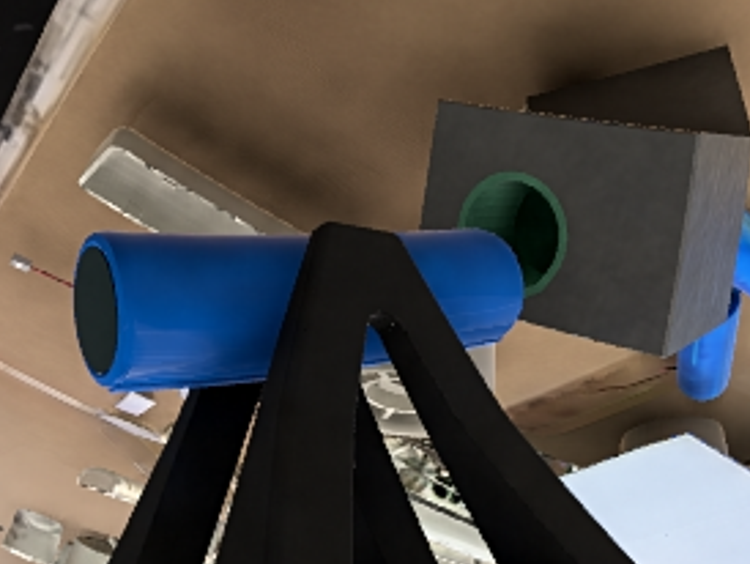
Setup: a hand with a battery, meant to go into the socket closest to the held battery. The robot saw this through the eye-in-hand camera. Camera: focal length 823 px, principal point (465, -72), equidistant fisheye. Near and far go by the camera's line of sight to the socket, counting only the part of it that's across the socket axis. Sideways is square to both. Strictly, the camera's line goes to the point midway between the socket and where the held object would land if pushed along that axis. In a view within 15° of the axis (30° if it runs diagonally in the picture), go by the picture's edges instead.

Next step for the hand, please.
Tilt the battery's rear end 11° to the near side, pivoting on its leading end. Move the battery 9.5 mm toward the top of the picture and 4.9 mm to the far side. Then slide it straight in.
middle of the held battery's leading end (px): (483, 286)
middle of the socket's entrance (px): (510, 235)
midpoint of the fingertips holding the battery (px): (315, 251)
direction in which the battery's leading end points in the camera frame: [0.72, 0.21, 0.67]
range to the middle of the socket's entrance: 17.8 cm
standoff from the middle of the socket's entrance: 20.5 mm
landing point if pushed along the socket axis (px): (537, 276)
